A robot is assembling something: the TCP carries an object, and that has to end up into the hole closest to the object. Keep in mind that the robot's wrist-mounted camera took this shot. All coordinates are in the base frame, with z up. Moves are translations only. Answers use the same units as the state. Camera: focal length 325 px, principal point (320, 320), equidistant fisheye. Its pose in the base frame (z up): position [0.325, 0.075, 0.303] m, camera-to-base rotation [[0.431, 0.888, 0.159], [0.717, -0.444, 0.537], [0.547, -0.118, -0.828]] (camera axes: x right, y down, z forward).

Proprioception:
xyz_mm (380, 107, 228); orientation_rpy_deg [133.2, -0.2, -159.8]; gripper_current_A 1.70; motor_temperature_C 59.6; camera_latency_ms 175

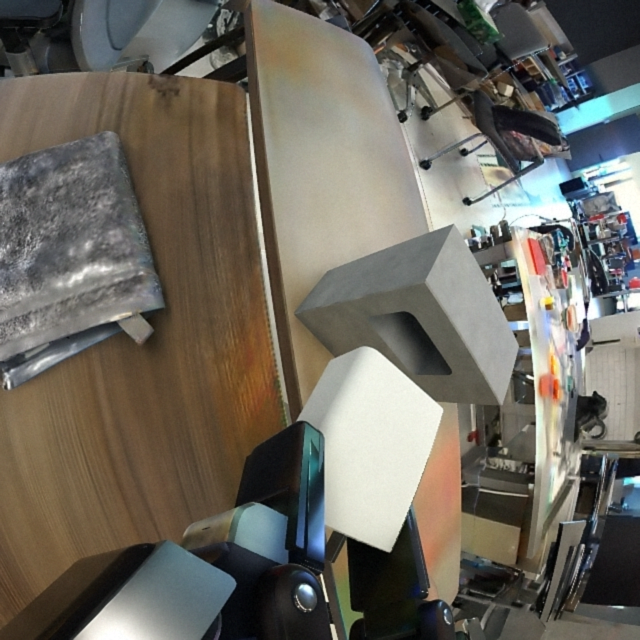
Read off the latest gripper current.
1.70 A
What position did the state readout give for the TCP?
(380, 107, 228)
